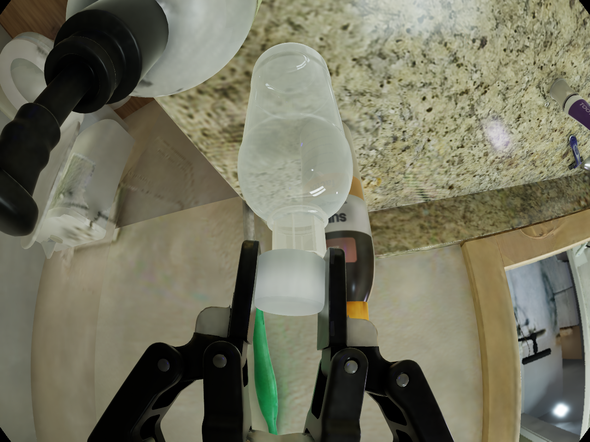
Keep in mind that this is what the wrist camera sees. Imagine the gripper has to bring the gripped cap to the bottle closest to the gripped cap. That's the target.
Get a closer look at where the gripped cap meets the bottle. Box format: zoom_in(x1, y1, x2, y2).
zoom_in(250, 210, 370, 330)
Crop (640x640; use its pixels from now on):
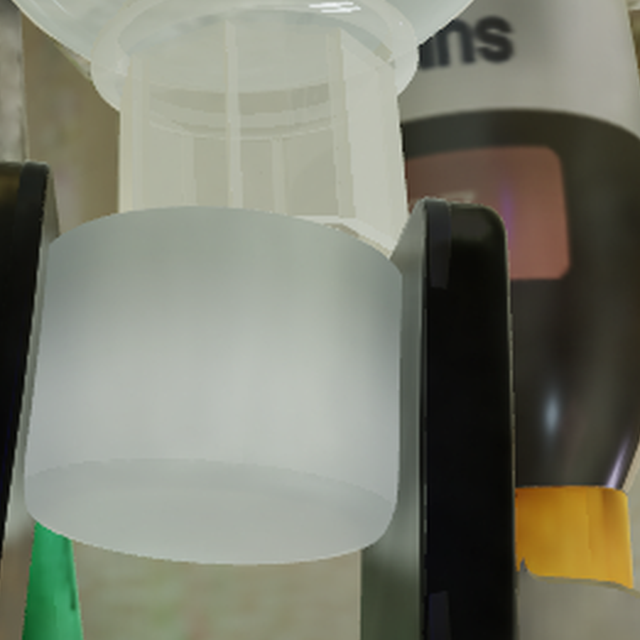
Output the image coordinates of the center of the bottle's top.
[263, 265]
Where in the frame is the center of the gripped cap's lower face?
[220, 290]
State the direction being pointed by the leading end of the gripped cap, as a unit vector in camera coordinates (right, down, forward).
[0.05, -0.83, 0.56]
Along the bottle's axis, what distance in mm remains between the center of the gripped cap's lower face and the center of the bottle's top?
2.6 mm
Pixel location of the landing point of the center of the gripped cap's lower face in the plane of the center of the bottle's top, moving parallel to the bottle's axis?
[219, 259]
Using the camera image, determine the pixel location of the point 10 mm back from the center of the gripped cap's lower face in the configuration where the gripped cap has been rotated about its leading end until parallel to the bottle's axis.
[224, 415]
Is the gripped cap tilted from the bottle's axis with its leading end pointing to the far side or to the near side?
Far side
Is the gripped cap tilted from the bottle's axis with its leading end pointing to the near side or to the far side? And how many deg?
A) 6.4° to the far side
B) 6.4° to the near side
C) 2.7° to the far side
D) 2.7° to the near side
A
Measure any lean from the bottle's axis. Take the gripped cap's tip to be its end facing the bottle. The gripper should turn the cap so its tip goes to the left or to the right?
So the tip goes to the left.
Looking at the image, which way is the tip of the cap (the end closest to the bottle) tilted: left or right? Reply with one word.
right
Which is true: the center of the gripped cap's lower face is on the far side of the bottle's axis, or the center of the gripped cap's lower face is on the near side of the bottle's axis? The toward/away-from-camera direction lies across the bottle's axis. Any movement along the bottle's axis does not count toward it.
Near side
